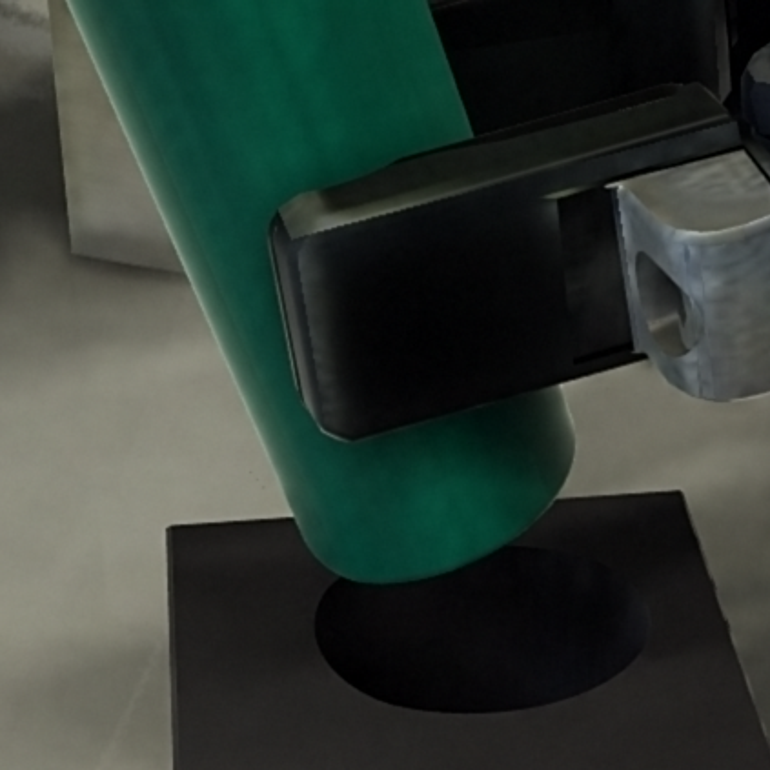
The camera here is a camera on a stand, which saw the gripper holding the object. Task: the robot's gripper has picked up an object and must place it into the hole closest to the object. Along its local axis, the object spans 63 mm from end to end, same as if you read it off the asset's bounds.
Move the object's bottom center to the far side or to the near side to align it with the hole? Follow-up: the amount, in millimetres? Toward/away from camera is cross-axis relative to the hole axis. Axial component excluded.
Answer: 2 mm to the far side
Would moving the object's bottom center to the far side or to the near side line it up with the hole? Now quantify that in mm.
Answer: 2 mm to the far side
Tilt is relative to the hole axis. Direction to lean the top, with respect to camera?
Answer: Away from the camera.
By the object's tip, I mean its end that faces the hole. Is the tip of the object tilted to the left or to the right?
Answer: The tip is tilted to the right.
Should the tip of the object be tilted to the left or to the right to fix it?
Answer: The tip should be tilted to the left.
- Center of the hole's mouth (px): [478, 623]
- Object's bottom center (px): [435, 484]
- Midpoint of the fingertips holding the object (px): [269, 240]
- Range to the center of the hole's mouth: 28.2 cm
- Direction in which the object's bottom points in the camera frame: [0.34, 0.66, 0.68]
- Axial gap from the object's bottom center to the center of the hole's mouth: 16 mm
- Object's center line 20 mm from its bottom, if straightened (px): [430, 281]
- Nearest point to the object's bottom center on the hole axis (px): [476, 475]
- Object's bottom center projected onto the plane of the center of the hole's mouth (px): [439, 632]
